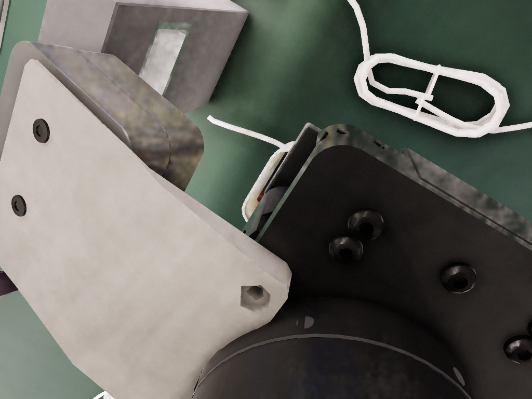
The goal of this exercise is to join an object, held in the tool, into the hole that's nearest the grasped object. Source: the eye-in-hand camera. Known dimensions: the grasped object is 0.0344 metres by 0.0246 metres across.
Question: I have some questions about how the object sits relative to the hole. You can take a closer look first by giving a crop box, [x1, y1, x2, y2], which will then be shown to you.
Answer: [50, 0, 330, 280]
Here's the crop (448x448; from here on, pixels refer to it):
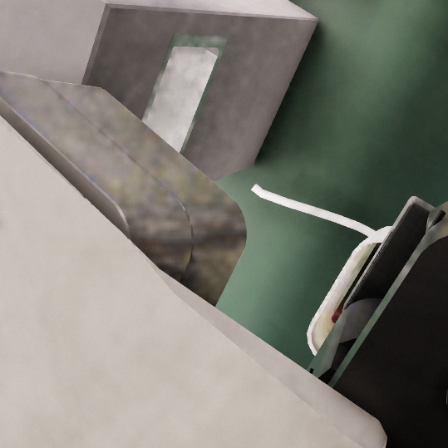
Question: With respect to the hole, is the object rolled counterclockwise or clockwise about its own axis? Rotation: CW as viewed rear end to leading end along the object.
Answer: clockwise
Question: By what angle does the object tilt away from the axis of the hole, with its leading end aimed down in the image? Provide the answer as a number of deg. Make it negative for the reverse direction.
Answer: 0
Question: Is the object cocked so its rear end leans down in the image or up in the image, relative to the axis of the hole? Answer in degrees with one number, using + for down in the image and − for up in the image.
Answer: 0
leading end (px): (341, 276)
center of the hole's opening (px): (174, 111)
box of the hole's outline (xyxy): [124, 45, 222, 180]
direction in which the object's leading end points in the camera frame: [-0.85, -0.53, 0.02]
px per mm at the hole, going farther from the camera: 1.6
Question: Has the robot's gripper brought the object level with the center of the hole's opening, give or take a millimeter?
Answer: no
